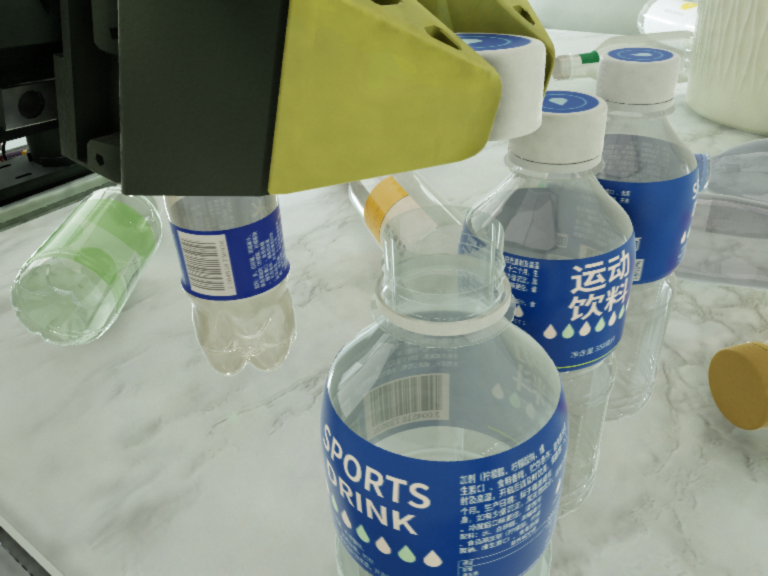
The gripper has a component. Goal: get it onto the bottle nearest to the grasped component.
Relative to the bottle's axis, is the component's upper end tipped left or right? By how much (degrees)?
1° right
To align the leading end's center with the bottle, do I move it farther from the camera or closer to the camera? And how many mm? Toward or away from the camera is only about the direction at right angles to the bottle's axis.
3.4 mm closer
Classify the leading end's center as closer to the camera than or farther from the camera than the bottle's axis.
Farther
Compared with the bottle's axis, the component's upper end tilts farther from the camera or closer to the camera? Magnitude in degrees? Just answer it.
4° farther
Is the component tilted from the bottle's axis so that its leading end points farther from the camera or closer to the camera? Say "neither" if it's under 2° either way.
Closer
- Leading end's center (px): (462, 121)
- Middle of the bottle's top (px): (442, 230)
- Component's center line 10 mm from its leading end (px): (464, 70)
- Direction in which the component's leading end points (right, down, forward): [0.02, 0.88, 0.47]
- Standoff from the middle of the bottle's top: 22.7 mm
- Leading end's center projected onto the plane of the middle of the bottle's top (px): (460, 223)
